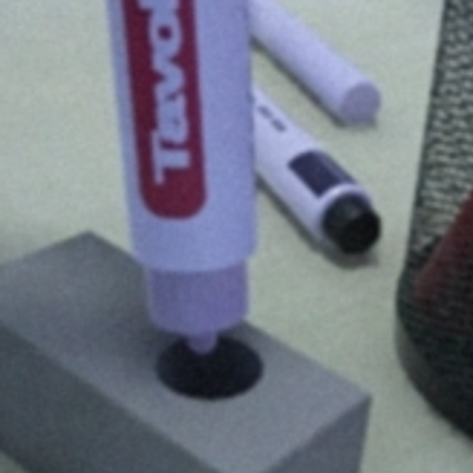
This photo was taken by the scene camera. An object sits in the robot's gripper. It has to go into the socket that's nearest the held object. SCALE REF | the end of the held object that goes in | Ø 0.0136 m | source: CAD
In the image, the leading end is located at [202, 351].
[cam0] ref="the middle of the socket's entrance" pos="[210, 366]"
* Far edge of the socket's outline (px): [211, 335]
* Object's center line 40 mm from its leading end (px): [183, 76]
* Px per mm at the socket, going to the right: 7.1
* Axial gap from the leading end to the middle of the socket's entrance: 1.4 mm
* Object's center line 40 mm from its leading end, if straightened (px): [216, 89]
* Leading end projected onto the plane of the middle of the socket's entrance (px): [202, 359]
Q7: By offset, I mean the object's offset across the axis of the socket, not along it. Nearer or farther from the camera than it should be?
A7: farther
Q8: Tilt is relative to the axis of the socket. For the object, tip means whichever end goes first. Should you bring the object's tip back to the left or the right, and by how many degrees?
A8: The left, 5.9°
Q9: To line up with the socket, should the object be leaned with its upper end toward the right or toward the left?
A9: Its upper end should be leaned toward the right.
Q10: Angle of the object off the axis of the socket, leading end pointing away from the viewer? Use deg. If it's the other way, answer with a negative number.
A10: -7.3
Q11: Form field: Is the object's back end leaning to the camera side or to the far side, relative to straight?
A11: The back end leans 7.3° to the far side.
